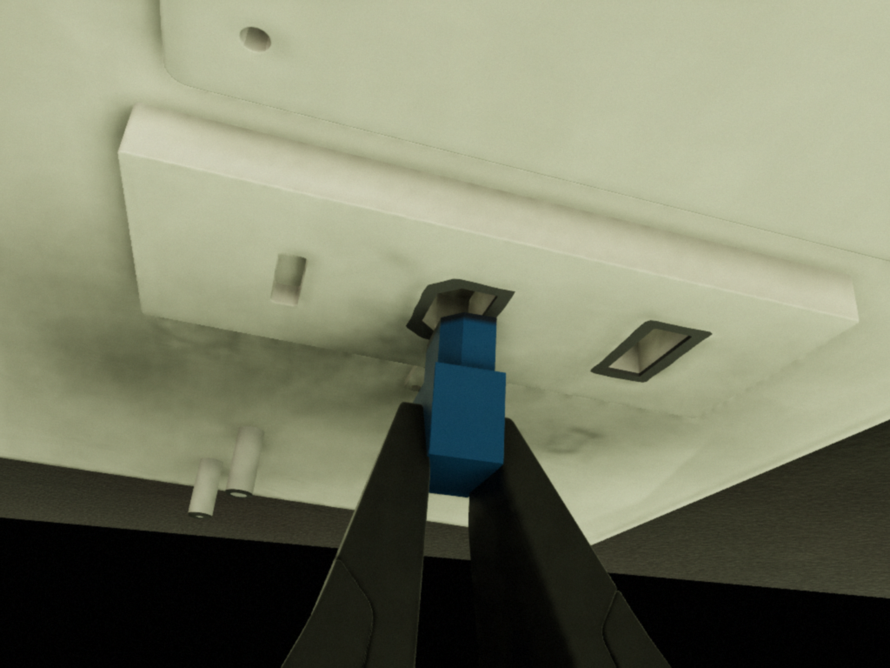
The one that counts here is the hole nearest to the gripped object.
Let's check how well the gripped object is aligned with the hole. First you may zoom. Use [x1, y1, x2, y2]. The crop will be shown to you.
[340, 250, 610, 520]
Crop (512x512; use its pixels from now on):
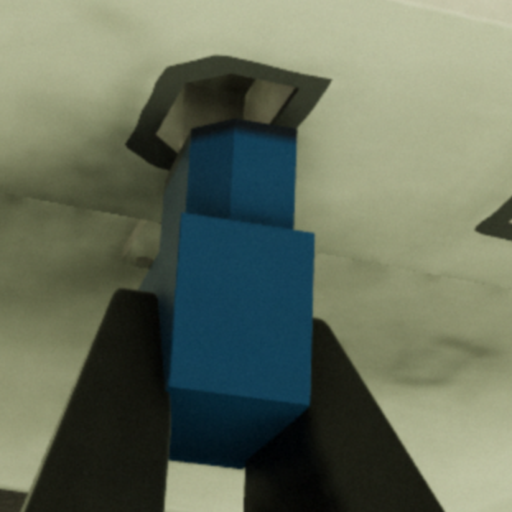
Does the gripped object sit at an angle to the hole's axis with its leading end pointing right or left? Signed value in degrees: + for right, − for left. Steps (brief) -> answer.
Leading end at (224, 162)
20 mm back along its center line: (211, 370)
If it were straight, that would be at (207, 370)
The difference has a component of 4.8 px right
At about 11.62 px/mm, that's 4.8 / 11.62 = 0.4 mm
Its tail end leans asin(0.4 / 20) = 1° that way, so its leading end points left
So: -1
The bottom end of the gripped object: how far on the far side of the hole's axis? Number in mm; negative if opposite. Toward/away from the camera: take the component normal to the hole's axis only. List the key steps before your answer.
Leading end at (224, 162), hole at (218, 122)
Gap along the axis ≈ 3.1 mm
Pushed straight in, it lands at (226, 133)
Its miss has a component of 9.9 px away from the camera
Scale that way ≈ 5.08 px/mm
Offset = 9.9 / 5.08 = 1.9 mm
So: 1.9
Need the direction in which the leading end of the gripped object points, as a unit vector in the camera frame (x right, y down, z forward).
[0.06, -0.89, 0.45]
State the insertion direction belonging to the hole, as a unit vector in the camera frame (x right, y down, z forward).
[0.08, -0.89, 0.45]
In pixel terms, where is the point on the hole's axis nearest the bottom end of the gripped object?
(215, 152)
